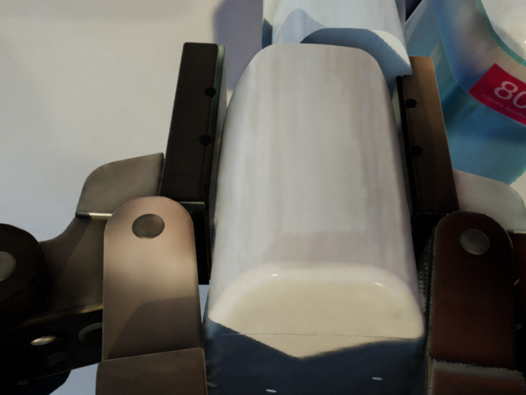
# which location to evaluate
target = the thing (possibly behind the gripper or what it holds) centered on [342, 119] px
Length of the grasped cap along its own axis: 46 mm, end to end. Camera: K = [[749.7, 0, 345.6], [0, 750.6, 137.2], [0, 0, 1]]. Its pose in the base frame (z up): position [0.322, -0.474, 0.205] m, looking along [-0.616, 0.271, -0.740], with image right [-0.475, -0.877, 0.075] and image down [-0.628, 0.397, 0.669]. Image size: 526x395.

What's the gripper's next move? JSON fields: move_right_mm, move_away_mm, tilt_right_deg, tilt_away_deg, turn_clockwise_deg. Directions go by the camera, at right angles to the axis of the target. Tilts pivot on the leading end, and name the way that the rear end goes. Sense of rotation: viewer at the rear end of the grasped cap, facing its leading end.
{"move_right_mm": 6.7, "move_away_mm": 0.6, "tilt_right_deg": 2, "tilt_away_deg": 0, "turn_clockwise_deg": 0}
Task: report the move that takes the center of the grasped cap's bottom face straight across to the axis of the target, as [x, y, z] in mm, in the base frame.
[-3.5, -5.7, 0.0]
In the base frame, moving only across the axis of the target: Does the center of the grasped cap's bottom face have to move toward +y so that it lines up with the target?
no
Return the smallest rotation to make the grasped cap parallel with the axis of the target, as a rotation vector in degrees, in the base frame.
[1, -1, 0]
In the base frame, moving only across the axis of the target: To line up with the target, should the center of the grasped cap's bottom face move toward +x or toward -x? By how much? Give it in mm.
3.5 mm -x
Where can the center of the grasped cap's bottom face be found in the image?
(307, 149)
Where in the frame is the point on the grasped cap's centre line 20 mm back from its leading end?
(308, 236)
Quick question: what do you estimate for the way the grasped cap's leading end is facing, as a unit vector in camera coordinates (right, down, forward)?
[-0.05, -0.67, 0.74]
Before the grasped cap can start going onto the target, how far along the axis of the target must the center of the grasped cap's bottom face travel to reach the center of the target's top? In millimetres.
8.0 mm
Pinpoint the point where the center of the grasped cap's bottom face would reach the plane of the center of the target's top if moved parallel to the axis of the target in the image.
(306, 119)
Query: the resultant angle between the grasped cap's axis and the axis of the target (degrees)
2
